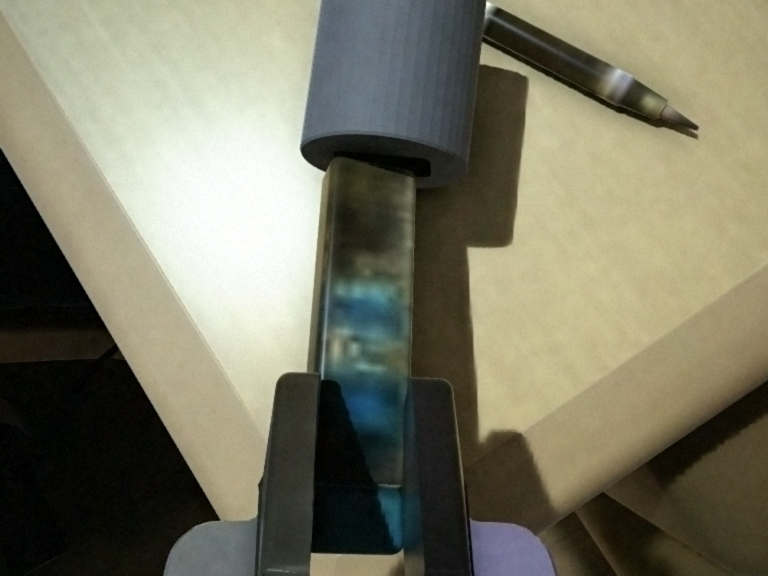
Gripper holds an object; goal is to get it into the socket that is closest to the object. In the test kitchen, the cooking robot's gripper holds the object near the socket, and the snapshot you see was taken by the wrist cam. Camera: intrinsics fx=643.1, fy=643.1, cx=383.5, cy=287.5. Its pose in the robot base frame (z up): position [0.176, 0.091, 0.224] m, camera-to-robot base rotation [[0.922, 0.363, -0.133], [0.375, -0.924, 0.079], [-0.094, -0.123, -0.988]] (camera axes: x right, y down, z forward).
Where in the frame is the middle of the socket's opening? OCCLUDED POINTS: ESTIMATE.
(383, 164)
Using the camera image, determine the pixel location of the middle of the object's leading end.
(369, 172)
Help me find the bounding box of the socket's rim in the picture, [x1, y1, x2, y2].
[331, 150, 431, 177]
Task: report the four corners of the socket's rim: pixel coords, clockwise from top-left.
(331, 150), (429, 158), (431, 177), (341, 169)
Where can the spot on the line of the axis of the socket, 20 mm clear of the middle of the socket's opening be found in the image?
(371, 256)
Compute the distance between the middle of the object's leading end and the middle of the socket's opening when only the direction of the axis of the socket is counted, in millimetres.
2.1 mm
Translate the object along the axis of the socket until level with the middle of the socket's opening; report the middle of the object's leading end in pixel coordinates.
(370, 163)
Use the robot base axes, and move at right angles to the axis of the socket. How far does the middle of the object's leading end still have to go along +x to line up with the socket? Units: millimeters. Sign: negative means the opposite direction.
2.7
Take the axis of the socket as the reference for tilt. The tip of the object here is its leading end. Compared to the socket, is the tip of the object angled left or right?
Left.
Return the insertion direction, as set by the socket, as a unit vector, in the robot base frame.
[-0.26, 0.97, 0.00]
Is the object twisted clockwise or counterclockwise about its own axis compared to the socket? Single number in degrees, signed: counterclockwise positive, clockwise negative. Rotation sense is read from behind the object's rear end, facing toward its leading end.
-23
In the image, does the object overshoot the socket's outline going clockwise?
Yes.
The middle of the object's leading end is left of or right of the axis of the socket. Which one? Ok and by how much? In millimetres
Left, 2.8 mm
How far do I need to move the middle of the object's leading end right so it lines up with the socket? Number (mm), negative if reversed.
2.8
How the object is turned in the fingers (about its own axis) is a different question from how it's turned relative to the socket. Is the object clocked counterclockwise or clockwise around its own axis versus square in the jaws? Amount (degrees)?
Clockwise, 12 degrees
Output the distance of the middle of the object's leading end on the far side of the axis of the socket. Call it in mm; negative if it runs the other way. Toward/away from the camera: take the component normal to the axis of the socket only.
0.3
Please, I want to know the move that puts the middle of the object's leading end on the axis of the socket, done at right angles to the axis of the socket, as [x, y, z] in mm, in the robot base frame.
[2.7, 0.7, -0.1]
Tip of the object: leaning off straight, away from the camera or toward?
Away
